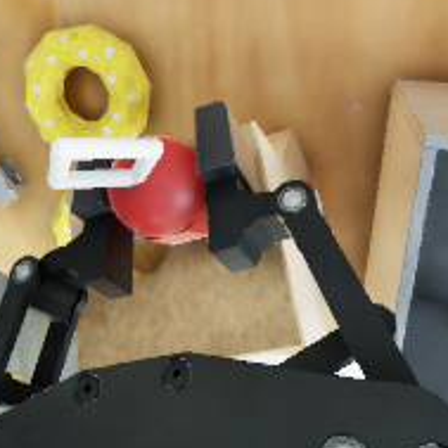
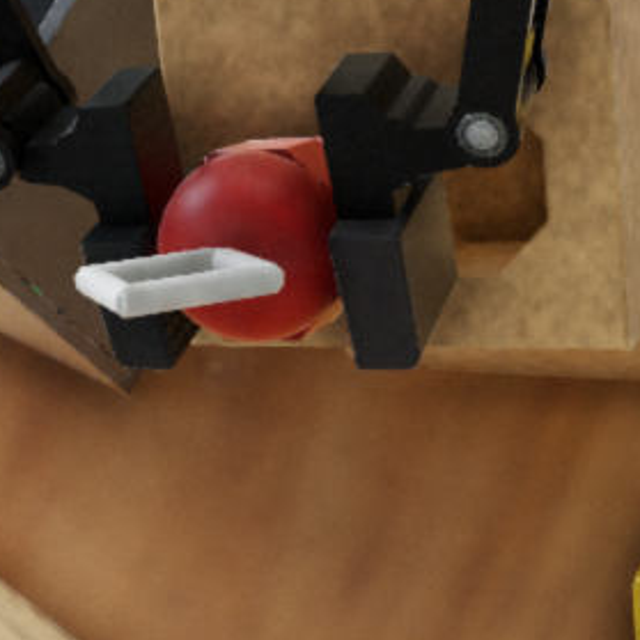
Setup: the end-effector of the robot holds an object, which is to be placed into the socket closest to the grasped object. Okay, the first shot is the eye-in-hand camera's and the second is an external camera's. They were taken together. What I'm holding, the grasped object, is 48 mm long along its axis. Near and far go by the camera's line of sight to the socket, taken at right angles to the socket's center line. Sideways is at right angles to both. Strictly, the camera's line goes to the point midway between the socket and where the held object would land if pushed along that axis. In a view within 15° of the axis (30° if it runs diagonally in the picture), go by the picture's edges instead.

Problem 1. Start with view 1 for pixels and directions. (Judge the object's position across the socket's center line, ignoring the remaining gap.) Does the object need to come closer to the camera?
No.
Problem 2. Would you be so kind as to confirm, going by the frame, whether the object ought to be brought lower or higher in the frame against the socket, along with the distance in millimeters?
Lower, 13.2 mm
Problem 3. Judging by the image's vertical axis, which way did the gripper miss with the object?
Up
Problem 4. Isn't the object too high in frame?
Yes
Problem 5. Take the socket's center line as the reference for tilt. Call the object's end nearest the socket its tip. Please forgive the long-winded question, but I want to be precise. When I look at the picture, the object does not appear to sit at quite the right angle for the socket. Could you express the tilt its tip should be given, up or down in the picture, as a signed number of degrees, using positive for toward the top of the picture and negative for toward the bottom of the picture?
-4°
